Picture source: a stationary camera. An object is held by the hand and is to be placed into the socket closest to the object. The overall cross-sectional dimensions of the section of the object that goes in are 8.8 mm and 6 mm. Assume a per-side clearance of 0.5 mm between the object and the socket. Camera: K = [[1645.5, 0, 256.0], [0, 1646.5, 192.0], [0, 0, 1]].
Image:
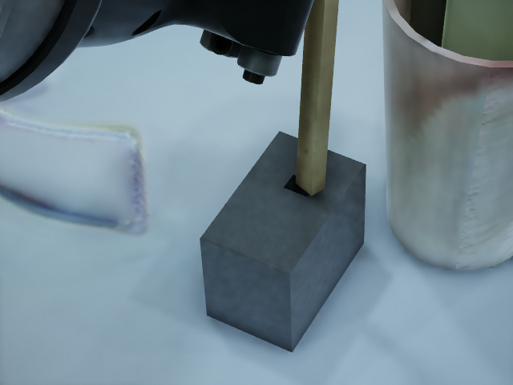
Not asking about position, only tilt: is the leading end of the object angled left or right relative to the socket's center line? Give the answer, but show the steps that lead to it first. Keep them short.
Leading end at (309, 186)
50 mm back along its center line: (316, 78)
If it were straight, that would be at (308, 85)
The difference has a component of 8.2 px right
At about 3.04 px/mm, that's 8.2 / 3.04 = 2.7 mm
Its top leans asin(2.7 / 50) = 3° that way, so its leading end points left
=> left
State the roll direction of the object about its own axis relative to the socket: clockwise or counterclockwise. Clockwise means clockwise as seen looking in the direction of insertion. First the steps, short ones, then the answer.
Across its leading end, its midline runs from (303, 189) to (316, 182)
Matched to the socket, that would run from (305, 191) to (313, 180)
So it's rolled about 20° clockwise
=> clockwise
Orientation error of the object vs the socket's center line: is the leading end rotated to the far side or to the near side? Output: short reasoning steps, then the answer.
Leading end at (309, 186)
50 mm back along its center line: (316, 78)
If it were straight, that would be at (308, 85)
The difference has a component of 7.3 px to the far side
At about 2.17 px/mm, that's 7.3 / 2.17 = 3.4 mm
Its top leans asin(3.4 / 50) = 4° that way, so its leading end points to the near side
=> near side
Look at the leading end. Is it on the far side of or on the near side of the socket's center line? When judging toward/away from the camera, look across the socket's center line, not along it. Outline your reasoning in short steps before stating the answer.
Leading end at (309, 186), socket at (300, 185)
Gap along the axis ≈ 2.1 mm
Pushed straight in, it lands at (310, 189)
Its miss has a component of 4.4 px to the near side
Scale that way ≈ 2.14 px/mm
Offset = 4.4 / 2.14 = 2.1 mm
=> near side
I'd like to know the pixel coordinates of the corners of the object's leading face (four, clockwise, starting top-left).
(295, 183), (308, 175), (324, 188), (311, 196)
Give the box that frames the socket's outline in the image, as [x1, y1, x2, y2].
[283, 174, 317, 197]
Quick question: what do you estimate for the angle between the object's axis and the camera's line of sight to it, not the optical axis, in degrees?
45°
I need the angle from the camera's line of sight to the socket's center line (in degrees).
41°
